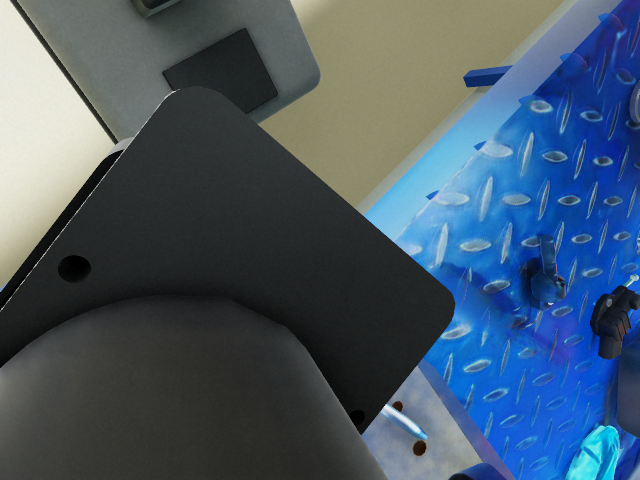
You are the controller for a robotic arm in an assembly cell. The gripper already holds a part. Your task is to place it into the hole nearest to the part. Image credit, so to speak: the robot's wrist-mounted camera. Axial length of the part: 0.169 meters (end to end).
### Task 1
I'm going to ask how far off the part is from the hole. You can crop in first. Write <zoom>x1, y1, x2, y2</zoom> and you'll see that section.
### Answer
<zoom>370, 380, 470, 480</zoom>
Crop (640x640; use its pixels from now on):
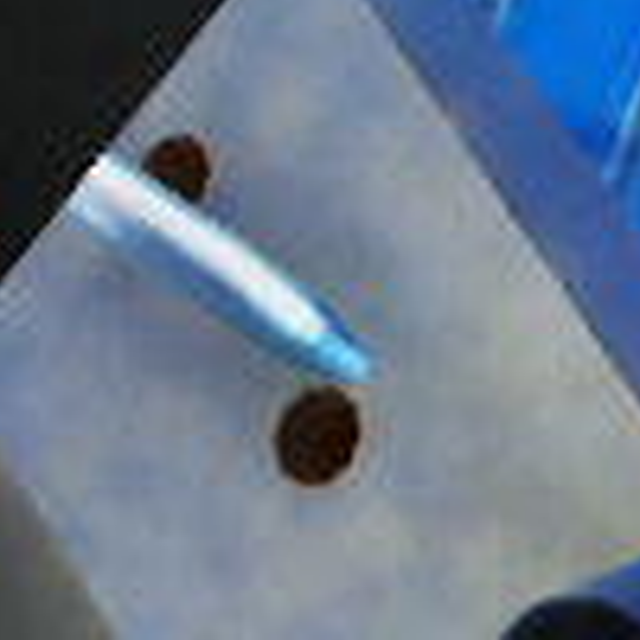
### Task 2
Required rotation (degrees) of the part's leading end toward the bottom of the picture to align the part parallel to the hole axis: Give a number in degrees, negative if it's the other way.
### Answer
-3
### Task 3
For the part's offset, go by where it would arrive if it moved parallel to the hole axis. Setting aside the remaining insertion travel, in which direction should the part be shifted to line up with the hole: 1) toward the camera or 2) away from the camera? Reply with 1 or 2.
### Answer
2
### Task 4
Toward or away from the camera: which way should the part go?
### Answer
Away from the camera
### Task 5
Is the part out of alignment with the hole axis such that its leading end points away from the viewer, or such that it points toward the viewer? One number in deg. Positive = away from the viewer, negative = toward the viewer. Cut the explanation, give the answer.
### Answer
-16
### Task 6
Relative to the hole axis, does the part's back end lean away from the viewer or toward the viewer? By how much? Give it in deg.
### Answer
Away, 16 degrees
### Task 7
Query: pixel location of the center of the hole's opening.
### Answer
(317, 437)
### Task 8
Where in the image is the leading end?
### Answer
(357, 368)
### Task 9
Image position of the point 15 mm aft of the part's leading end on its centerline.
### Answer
(212, 270)
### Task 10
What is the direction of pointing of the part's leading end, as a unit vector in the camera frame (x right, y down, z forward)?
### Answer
[0.76, 0.59, 0.27]
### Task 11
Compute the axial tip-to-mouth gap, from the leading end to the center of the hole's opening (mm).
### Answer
4.9 mm
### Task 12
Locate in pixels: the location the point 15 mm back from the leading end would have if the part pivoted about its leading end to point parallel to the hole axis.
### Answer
(247, 303)
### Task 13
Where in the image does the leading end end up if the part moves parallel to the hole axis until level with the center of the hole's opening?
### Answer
(392, 388)
